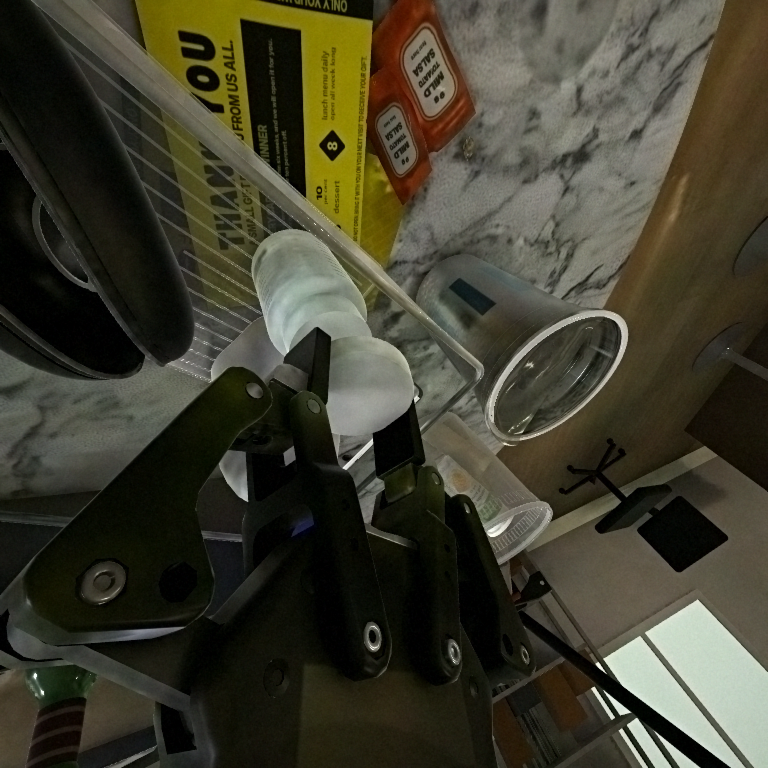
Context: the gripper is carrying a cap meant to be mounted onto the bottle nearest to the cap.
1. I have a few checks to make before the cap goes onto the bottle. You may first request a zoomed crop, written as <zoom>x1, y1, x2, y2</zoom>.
<zoom>230, 220, 460, 450</zoom>
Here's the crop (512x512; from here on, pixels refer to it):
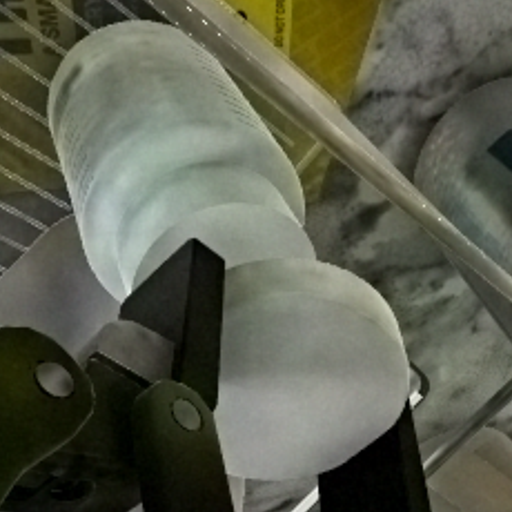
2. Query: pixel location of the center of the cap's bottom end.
[280, 358]
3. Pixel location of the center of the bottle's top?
[228, 289]
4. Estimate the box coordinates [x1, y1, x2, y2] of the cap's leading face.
[155, 256, 399, 441]
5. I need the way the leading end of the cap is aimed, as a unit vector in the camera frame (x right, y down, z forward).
[-0.13, -0.66, 0.74]
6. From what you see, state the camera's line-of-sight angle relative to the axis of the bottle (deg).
38°
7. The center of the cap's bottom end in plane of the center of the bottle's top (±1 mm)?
no
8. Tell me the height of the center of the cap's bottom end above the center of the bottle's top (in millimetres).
26 mm
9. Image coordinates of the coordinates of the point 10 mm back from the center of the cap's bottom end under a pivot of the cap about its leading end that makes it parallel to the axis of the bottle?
[298, 391]
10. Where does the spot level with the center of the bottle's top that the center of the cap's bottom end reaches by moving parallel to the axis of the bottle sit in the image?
[240, 284]
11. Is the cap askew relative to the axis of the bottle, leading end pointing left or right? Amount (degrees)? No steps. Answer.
right, 14°
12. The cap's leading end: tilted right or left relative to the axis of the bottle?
right
